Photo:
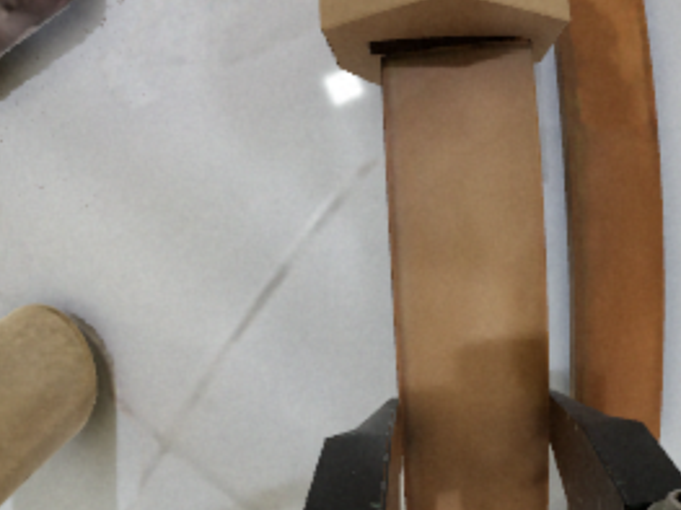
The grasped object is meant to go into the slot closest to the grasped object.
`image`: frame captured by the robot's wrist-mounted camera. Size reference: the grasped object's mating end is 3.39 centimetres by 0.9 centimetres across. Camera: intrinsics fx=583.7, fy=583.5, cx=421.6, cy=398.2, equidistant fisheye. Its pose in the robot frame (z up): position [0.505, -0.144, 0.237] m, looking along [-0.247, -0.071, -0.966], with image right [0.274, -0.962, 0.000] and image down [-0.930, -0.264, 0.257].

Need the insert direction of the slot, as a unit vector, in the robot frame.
[0.94, 0.33, 0.00]

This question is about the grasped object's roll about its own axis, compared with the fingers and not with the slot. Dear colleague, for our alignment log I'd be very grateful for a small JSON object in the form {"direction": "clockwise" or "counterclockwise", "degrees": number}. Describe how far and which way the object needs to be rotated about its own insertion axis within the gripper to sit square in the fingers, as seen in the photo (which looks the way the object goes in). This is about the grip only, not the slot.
{"direction": "clockwise", "degrees": 9}

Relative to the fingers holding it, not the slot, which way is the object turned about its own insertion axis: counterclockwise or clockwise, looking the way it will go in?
Counterclockwise

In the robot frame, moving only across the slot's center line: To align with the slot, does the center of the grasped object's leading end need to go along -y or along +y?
+y

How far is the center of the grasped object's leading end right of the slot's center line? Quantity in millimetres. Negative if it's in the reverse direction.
2.8

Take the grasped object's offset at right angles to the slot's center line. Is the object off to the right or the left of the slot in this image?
The right

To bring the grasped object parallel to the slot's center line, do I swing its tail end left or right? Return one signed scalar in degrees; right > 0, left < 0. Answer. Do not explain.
0

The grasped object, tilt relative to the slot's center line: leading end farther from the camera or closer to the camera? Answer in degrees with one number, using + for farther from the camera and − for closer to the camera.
3

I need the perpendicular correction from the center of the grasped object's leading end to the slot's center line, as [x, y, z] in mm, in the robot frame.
[-0.9, 2.7, -0.1]

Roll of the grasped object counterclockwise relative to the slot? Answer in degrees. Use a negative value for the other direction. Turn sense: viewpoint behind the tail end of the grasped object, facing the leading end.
9

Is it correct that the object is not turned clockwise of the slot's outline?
Yes

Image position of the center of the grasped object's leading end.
(456, 49)

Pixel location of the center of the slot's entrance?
(444, 43)

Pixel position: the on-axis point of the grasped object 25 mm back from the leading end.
(463, 151)

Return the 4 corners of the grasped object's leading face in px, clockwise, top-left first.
(380, 50), (531, 38), (530, 52), (388, 63)

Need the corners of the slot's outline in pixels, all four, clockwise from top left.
(365, 41), (523, 35), (516, 49), (369, 55)

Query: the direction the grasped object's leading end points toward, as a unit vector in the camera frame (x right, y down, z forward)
[-0.05, -0.98, -0.21]

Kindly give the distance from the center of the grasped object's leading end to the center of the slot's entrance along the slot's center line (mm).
1.7

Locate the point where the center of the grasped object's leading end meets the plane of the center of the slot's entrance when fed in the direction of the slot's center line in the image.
(456, 43)
